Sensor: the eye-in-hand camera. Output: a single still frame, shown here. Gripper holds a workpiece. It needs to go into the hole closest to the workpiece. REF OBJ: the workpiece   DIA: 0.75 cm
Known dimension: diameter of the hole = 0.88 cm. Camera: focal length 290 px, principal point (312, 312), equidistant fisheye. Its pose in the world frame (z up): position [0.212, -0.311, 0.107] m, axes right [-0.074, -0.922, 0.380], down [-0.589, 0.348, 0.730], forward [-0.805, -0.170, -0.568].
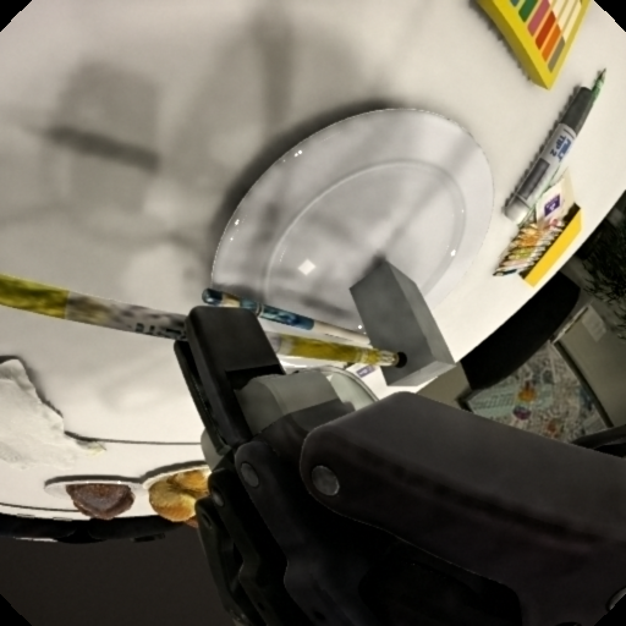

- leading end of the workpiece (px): (393, 359)
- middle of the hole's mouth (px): (399, 359)
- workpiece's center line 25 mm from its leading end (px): (363, 355)
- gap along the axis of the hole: 8 mm
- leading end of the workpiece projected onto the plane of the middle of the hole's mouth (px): (400, 360)
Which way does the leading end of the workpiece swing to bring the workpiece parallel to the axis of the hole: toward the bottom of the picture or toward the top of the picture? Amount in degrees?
2 deg down
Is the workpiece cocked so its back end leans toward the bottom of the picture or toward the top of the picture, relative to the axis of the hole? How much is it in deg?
2 deg down
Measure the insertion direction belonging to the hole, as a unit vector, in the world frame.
[-0.75, -0.66, 0.00]
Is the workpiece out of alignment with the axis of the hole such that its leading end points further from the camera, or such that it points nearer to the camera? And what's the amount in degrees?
6 deg nearer
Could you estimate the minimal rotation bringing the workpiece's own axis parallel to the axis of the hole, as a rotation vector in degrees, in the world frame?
[2, -2, -6]
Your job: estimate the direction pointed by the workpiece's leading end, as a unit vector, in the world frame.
[-0.68, -0.73, 0.05]
